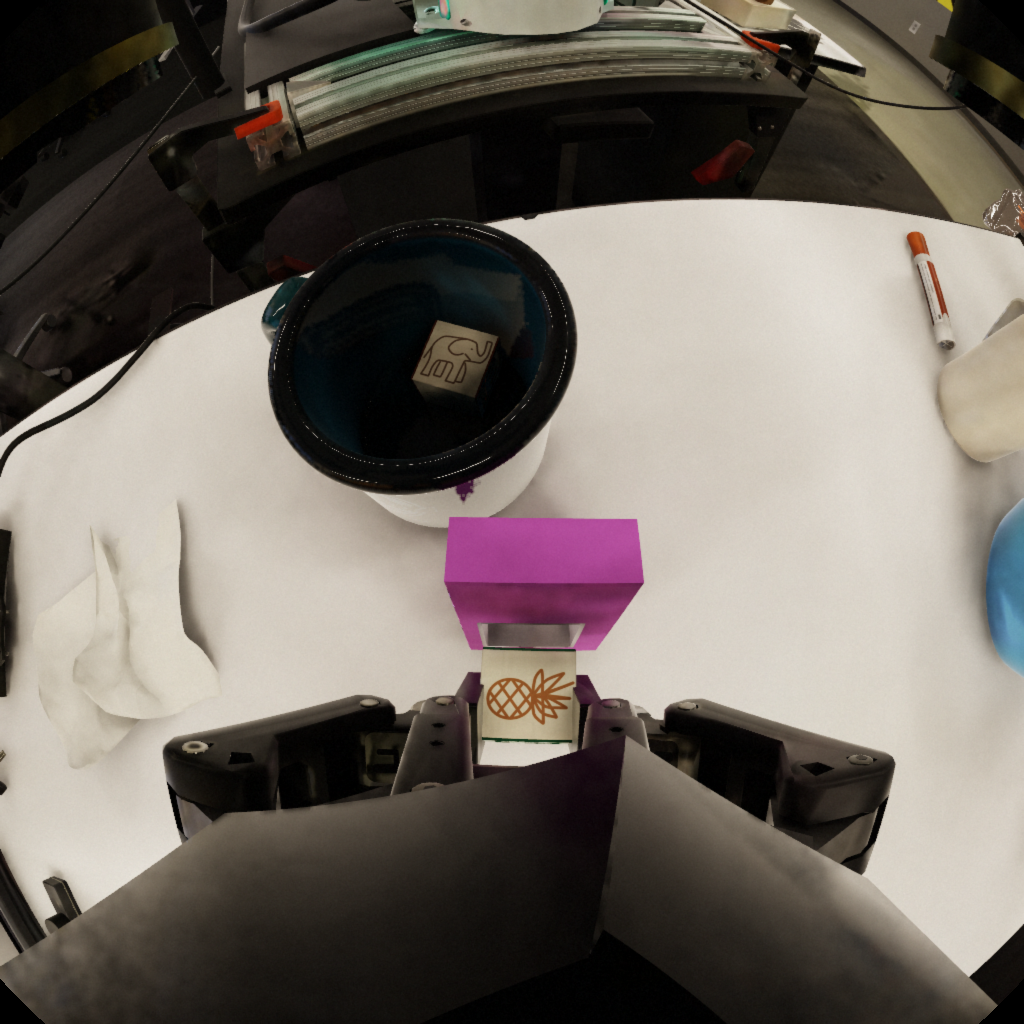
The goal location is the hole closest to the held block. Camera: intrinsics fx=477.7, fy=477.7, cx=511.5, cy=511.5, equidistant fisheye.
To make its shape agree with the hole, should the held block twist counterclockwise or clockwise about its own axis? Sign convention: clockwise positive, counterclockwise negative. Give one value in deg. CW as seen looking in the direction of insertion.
2
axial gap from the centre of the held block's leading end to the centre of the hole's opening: 10 mm
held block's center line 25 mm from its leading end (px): (527, 729)
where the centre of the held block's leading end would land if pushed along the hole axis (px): (529, 628)
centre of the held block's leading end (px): (529, 657)
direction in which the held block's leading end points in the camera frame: [0.04, -0.88, 0.48]
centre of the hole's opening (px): (529, 636)
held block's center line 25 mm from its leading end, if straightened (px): (529, 729)
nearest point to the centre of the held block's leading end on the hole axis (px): (529, 663)
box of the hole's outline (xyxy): [481, 623, 580, 646]
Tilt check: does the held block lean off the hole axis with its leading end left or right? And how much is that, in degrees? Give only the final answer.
right, 2 deg
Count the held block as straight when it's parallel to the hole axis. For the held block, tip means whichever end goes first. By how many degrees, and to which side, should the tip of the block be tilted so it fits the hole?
2° to the left
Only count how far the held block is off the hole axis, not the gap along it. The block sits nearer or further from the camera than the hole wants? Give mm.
Nearer, 12 mm.
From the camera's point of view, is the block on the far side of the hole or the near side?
The near side
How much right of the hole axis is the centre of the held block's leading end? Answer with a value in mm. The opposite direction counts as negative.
0
